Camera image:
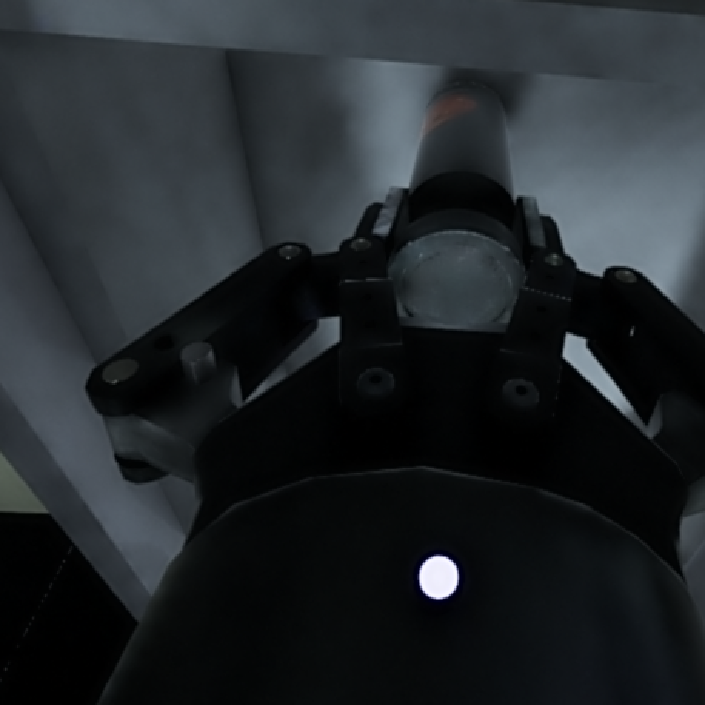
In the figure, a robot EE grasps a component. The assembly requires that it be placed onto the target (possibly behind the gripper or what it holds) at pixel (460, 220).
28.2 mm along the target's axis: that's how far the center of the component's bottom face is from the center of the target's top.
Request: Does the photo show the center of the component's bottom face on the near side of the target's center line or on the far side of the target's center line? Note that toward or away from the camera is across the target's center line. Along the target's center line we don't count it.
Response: near side
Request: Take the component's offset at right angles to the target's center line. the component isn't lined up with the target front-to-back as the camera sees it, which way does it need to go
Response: back, away from the camera
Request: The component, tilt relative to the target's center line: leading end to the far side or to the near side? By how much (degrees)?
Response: far side, 4°
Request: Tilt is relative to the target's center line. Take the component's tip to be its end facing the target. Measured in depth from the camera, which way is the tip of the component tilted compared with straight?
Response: Away from the camera
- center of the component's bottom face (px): [456, 266]
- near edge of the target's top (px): [462, 170]
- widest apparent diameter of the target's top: 114 px
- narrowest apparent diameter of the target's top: 93 px
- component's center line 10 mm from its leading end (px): [455, 286]
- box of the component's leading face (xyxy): [390, 209, 523, 316]
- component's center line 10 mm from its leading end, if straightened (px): [455, 288]
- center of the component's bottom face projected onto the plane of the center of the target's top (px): [458, 216]
